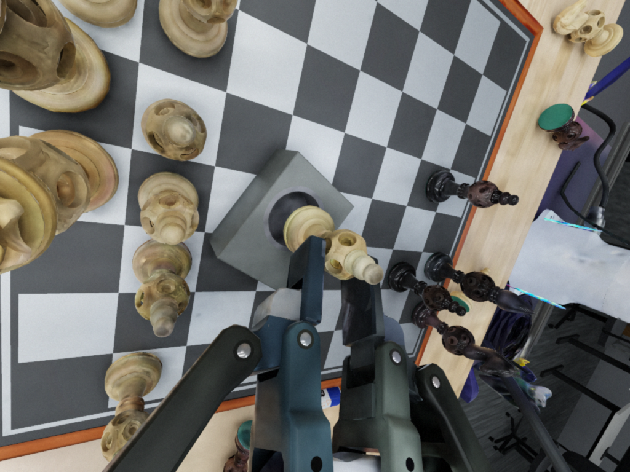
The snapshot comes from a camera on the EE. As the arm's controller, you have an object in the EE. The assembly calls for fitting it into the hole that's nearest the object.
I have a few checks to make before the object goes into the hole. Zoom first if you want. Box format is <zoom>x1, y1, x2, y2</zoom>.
<zoom>230, 140, 460, 370</zoom>
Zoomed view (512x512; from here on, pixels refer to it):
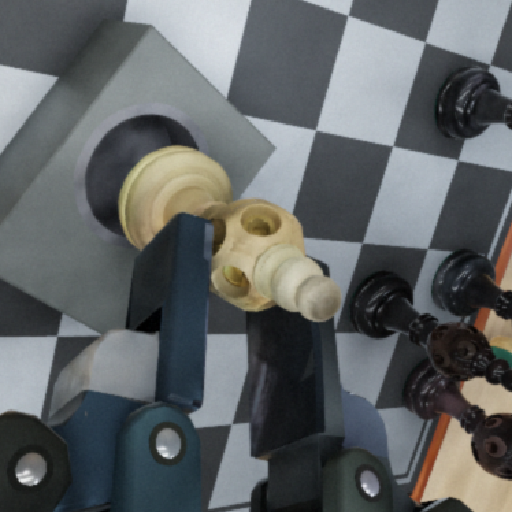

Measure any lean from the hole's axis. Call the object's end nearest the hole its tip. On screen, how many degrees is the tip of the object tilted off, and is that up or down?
3°, down

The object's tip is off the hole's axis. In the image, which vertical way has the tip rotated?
Down

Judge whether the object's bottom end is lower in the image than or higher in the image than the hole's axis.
Lower

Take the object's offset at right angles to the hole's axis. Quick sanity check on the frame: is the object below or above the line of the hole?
Below

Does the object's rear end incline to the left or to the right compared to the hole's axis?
Left

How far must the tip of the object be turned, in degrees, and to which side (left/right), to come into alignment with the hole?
3 degrees, left

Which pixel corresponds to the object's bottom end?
[169, 200]

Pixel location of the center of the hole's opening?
[145, 177]

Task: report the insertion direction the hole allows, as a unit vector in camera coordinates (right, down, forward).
[-0.46, -0.31, 0.83]

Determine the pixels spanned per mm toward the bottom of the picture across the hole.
3.8

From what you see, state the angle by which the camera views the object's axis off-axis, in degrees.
28

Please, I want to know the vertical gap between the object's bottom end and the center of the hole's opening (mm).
2.4

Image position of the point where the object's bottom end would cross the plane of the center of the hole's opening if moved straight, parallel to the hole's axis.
[165, 197]

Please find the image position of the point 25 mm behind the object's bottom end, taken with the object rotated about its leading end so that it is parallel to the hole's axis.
[218, 233]
